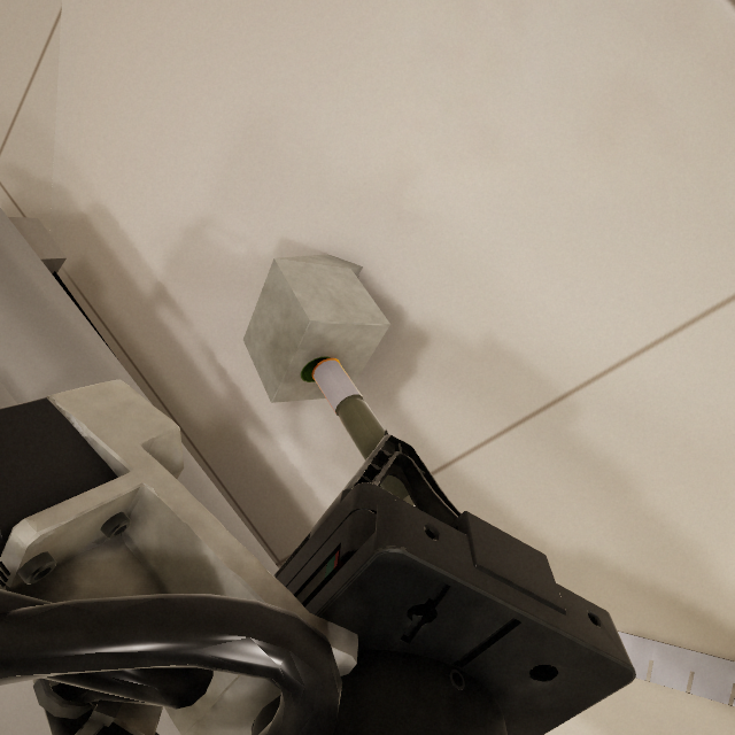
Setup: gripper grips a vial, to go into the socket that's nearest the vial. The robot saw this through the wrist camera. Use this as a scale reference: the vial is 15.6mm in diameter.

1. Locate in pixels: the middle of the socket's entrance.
(317, 369)
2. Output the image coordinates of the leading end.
(326, 370)
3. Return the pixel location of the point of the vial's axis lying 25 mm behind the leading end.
(348, 404)
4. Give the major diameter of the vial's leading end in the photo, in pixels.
31
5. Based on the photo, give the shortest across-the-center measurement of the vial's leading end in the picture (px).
19
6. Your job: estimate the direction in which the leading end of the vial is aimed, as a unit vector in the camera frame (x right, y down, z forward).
[-0.48, -0.65, 0.59]
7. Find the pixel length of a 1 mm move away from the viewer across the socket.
1.2
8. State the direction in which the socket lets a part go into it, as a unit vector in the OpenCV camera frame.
[-0.45, -0.72, 0.53]
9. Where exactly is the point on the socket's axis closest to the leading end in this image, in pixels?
(319, 372)
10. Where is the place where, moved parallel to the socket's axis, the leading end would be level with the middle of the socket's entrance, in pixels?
(324, 367)
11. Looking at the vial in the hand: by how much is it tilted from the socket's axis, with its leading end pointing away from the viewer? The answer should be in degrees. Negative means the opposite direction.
4
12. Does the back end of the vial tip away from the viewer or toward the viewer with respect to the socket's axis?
toward
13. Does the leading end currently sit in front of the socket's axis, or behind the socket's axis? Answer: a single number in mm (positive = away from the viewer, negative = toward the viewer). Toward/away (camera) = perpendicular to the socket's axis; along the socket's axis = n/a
1.3
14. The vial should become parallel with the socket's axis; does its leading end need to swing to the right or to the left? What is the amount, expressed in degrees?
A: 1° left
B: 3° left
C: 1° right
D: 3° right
D
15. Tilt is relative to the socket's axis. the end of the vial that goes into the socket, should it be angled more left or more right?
right
